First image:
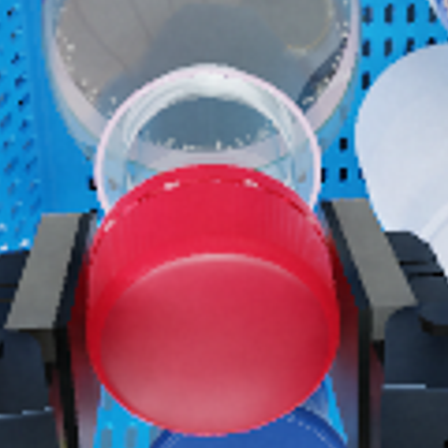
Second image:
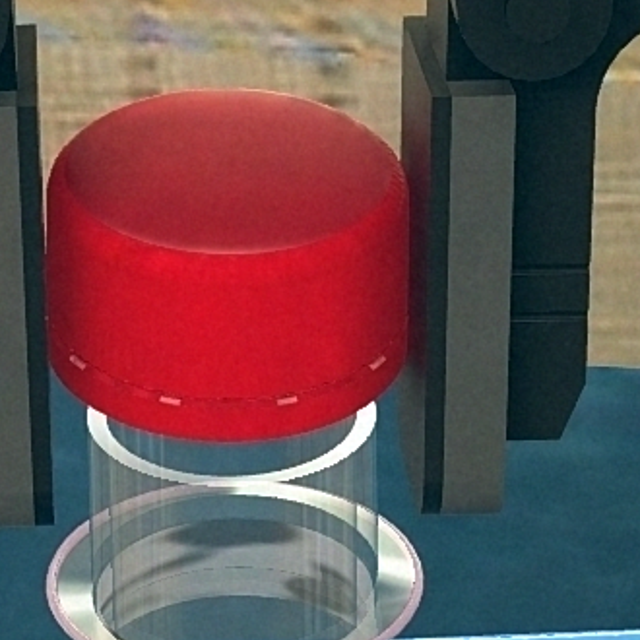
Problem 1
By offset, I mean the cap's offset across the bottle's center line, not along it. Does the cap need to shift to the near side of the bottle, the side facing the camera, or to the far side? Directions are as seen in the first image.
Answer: near
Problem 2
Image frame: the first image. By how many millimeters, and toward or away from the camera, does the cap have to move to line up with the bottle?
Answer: 1 mm toward the camera.
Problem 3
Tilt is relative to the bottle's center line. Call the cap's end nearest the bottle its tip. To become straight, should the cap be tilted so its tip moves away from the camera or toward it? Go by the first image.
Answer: It should be tilted so its tip moves away from the camera.
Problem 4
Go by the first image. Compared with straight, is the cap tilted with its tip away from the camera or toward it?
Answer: It's tilted with its tip toward the camera.
